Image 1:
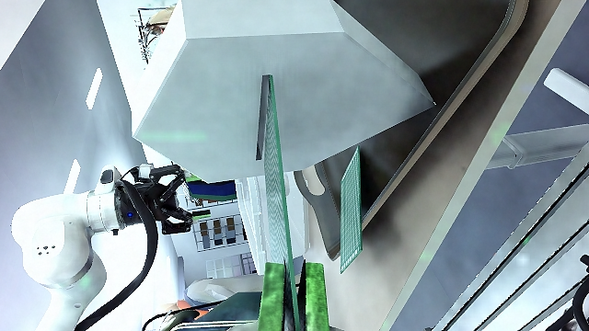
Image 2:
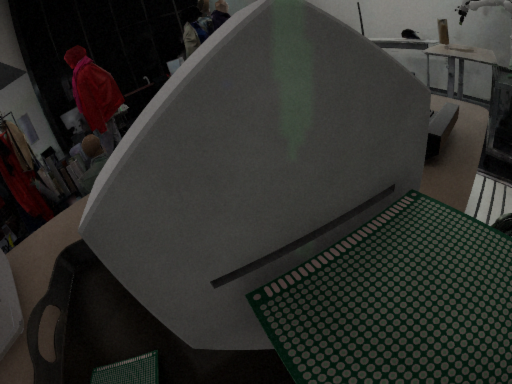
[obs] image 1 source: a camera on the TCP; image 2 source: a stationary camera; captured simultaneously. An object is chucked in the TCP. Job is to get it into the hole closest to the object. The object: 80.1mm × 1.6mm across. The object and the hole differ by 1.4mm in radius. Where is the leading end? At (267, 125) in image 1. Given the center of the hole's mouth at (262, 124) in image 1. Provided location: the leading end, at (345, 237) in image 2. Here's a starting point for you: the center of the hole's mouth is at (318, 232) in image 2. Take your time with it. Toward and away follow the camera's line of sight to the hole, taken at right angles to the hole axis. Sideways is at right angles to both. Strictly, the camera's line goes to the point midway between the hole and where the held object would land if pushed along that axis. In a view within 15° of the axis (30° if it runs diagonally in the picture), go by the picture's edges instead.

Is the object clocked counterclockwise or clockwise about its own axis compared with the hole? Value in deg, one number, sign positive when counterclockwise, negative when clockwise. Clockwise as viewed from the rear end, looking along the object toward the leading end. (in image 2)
1
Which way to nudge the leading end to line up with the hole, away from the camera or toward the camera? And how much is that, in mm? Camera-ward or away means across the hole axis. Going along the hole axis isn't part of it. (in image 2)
toward, 4.8 mm
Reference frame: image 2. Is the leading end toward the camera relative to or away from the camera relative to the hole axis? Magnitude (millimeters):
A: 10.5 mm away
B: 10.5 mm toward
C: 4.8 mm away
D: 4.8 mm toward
C
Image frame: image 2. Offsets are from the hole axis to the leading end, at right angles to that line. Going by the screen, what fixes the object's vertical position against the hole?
Bring it lower
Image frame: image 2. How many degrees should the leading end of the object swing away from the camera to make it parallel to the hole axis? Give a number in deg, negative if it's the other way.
-6
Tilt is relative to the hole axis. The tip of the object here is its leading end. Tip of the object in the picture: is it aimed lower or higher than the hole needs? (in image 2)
lower
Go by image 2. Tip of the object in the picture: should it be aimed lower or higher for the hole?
higher
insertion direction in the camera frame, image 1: [-0.24, -0.84, 0.49]
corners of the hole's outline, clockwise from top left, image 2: (209, 281), (395, 183), (394, 191), (214, 289)
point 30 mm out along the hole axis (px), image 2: (375, 290)
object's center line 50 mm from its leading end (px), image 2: (461, 326)
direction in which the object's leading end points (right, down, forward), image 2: [-0.38, -0.34, 0.86]
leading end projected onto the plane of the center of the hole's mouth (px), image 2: (334, 227)
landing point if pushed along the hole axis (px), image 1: (265, 116)
